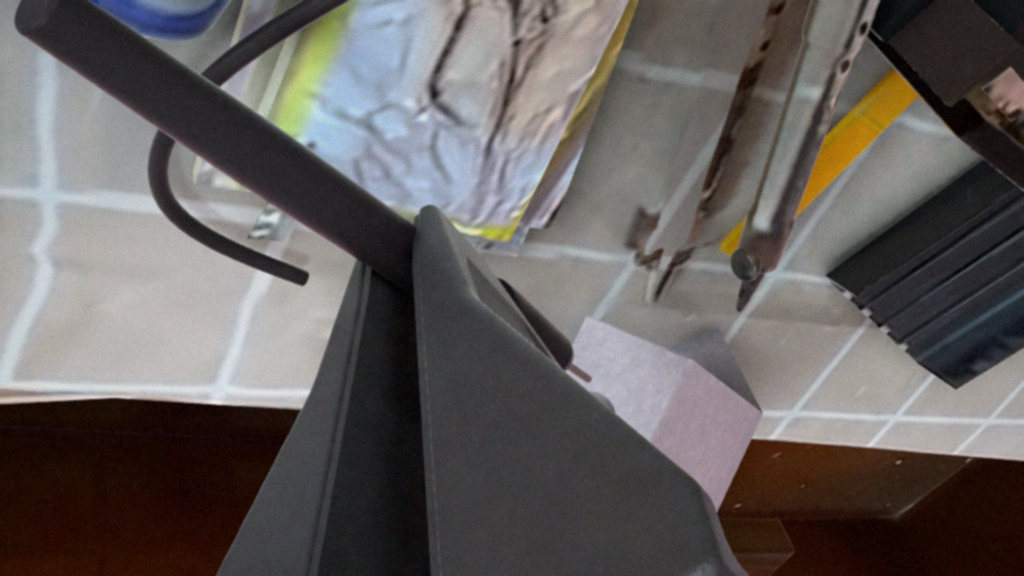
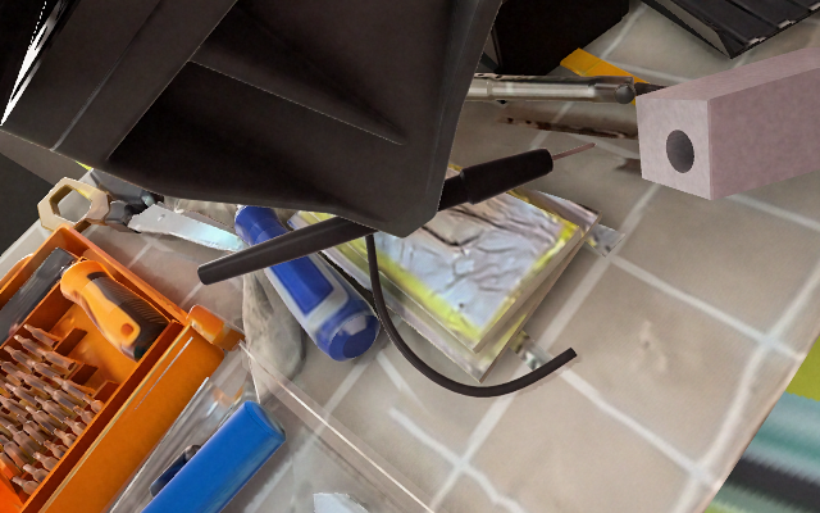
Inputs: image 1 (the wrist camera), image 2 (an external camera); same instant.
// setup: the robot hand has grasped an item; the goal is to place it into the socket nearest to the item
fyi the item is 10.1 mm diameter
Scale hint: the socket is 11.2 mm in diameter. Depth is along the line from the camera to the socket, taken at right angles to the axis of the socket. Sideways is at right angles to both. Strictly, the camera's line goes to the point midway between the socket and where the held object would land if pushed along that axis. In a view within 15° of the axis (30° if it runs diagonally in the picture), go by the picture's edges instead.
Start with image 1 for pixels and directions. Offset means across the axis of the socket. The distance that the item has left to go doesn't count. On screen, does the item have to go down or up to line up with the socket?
Down

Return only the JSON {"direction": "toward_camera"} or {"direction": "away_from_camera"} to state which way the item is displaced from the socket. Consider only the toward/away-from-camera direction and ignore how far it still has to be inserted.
{"direction": "toward_camera"}

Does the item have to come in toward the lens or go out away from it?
out

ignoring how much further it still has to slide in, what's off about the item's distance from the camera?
it's too close

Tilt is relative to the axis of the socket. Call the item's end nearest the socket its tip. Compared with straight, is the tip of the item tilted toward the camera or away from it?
The tip is tilted 3° toward the camera.

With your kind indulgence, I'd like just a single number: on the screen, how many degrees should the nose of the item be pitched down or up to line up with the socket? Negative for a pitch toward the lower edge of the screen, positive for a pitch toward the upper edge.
+3°

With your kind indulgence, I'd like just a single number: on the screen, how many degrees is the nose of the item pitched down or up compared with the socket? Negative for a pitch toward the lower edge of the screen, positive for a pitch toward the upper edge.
-3°

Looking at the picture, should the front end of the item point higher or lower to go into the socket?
higher
